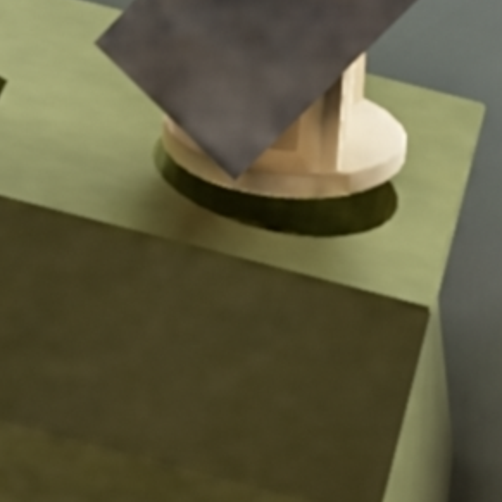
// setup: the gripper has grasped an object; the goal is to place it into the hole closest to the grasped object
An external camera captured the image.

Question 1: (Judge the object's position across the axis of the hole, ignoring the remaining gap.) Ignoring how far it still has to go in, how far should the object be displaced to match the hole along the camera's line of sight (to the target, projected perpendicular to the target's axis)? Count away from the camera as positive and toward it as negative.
+3.8 mm
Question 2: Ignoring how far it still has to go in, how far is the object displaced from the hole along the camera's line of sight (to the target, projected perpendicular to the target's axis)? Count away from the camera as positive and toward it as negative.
-3.8 mm
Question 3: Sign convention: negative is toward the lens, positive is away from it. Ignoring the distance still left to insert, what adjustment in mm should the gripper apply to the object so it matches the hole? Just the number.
3.8
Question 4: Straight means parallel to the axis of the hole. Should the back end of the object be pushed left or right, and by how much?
Right, 7°
